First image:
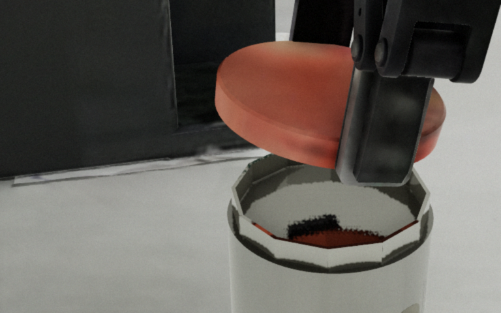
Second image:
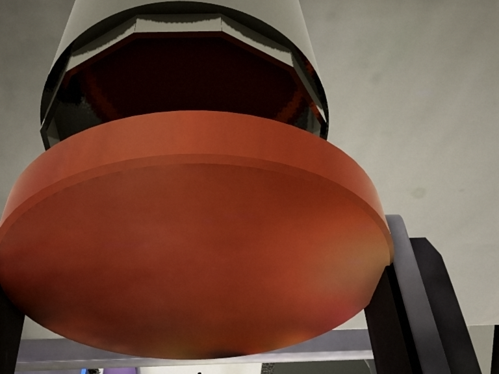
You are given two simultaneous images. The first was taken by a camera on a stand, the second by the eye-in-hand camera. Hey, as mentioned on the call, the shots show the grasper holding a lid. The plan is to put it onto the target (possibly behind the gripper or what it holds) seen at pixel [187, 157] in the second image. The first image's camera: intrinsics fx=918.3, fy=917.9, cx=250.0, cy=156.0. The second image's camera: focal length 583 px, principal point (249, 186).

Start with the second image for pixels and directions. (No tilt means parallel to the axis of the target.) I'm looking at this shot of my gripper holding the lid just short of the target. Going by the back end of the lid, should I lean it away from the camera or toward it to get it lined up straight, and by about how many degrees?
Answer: Toward the camera, 10°
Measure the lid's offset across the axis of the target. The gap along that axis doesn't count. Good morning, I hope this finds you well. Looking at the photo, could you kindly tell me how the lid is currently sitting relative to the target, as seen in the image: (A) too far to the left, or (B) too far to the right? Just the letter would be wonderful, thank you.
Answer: B
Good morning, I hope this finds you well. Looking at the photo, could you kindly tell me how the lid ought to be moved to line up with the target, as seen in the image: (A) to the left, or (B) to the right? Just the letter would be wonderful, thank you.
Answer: A
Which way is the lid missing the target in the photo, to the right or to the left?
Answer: It's missing it to the right.
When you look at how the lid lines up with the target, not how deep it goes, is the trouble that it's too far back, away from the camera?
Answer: No
